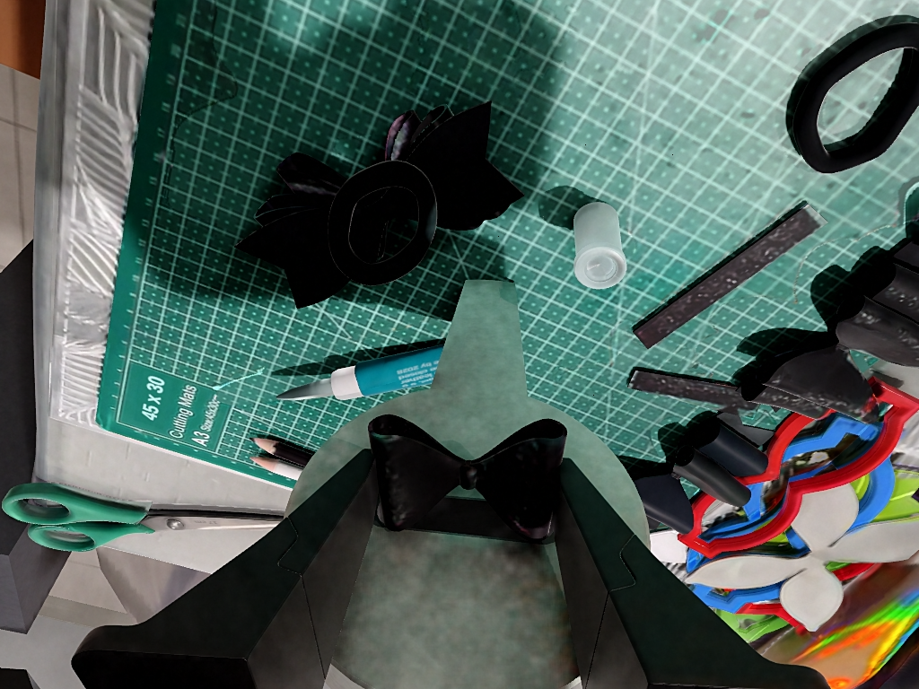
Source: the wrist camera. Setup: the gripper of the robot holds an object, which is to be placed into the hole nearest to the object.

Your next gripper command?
Swing the object's tail end 12 degrees towards the camera, pivoting on its leading end. Shift the object 3.8 mm away from the camera. Then push it straight in.
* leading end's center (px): (465, 526)
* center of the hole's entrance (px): (465, 516)
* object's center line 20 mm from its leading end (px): (466, 469)
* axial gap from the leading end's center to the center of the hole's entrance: 1.3 mm
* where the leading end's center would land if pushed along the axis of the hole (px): (464, 529)
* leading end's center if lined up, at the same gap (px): (465, 514)
